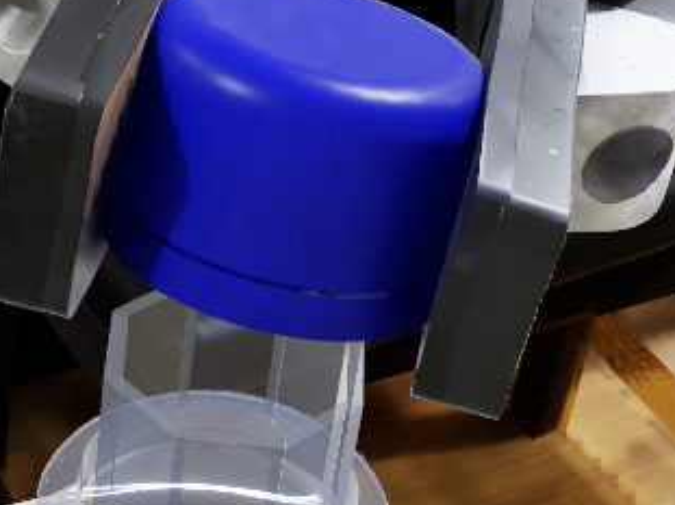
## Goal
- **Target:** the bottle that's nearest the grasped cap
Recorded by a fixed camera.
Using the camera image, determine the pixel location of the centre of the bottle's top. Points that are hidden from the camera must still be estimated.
(237, 356)
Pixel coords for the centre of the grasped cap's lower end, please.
(272, 258)
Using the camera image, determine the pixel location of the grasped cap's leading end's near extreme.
(267, 334)
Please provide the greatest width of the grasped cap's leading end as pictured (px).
351 px
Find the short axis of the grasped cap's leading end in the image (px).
140 px
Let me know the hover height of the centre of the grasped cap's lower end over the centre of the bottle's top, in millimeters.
11.6 mm
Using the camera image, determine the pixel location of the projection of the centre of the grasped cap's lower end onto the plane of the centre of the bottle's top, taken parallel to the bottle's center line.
(257, 363)
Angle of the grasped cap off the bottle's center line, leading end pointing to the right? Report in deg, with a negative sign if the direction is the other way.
-5
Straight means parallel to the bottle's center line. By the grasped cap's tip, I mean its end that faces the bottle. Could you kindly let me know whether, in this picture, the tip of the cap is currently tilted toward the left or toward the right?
The tip is tilted toward the left.
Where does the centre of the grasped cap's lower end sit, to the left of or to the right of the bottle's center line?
Right
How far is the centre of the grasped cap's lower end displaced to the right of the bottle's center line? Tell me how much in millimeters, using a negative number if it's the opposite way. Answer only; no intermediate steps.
1.8
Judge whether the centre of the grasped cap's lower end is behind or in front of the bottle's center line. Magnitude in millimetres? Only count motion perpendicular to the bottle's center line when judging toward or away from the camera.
In front, 0.5 mm
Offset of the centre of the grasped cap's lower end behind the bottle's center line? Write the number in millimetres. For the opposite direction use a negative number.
-0.5
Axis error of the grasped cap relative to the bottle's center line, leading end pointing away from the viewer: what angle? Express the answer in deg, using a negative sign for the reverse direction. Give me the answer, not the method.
-14
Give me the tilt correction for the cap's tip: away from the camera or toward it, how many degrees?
Away from the camera, 14°
